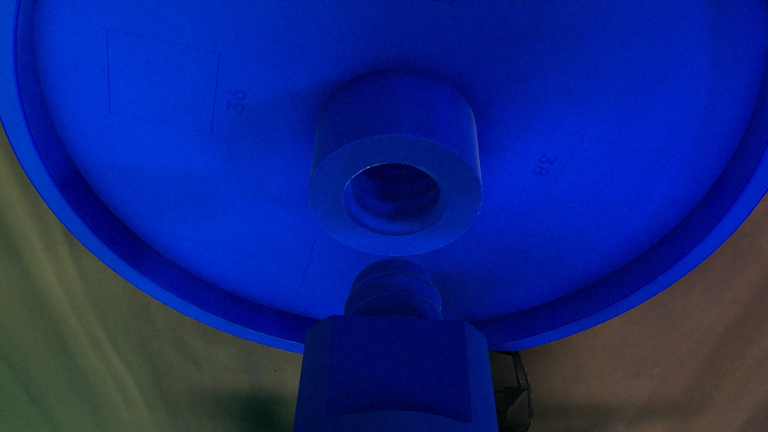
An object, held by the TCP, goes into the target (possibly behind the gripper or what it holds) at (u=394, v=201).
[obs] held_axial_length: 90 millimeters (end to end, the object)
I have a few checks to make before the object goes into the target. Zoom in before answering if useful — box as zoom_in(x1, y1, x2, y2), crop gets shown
zoom_in(240, 62, 610, 432)
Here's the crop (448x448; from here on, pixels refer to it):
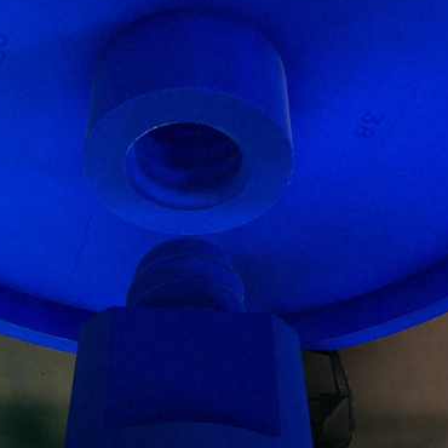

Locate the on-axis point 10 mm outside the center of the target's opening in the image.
[186, 205]

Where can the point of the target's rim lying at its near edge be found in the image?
[187, 123]

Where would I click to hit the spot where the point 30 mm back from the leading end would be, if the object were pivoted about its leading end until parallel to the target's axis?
[183, 407]

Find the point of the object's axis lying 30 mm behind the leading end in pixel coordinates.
[185, 395]

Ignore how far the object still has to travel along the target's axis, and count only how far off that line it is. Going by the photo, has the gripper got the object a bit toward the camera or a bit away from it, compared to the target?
A bit away from the camera, 5 mm.

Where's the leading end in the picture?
[185, 265]

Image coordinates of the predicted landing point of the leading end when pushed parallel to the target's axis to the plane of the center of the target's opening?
[187, 184]

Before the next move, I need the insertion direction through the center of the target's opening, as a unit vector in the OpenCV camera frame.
[0.02, -0.73, 0.68]

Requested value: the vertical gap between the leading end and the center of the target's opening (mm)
21 mm

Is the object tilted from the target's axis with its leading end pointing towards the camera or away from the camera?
away

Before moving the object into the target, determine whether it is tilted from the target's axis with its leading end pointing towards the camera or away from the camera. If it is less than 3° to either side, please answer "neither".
away

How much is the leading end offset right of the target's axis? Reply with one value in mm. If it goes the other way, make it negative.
0
